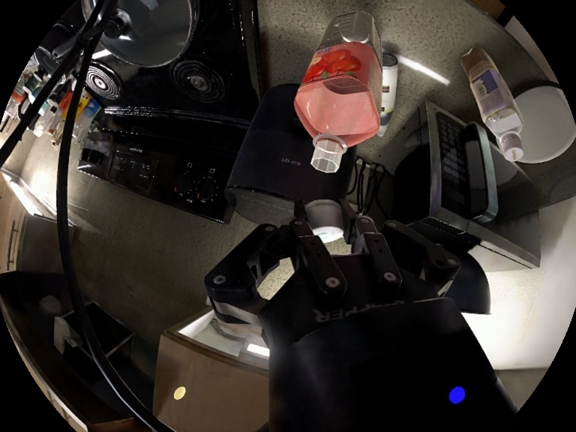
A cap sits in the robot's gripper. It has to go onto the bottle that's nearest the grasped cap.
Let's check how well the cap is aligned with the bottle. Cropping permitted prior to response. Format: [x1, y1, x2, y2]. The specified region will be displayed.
[240, 150, 380, 290]
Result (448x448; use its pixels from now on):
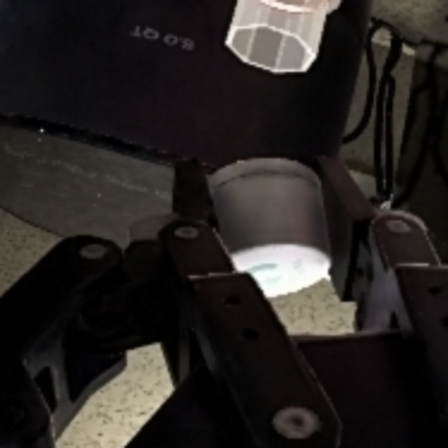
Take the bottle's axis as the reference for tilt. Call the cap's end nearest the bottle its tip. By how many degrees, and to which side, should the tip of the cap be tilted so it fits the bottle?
19° to the right
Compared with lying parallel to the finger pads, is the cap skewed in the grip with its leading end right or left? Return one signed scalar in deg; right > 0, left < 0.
0
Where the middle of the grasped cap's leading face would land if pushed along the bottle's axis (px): x=294, y=54
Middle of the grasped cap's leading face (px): x=259, y=191
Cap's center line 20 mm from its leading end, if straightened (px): x=239, y=266
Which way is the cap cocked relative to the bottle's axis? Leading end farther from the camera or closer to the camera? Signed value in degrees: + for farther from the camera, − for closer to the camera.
+17
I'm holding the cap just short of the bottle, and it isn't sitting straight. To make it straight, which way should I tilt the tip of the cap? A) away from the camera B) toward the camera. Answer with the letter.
B
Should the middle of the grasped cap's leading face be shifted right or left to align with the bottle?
Left
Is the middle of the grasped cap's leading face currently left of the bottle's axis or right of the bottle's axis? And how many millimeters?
Right, 6.8 mm
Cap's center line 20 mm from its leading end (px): x=269, y=261
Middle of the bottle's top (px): x=270, y=49
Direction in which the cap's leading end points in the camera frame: [-0.04, -0.86, 0.51]
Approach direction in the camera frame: [0.28, -0.93, 0.22]
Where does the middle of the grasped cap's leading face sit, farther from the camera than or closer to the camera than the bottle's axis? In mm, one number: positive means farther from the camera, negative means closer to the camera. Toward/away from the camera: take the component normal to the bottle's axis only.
-1.0
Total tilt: 25°
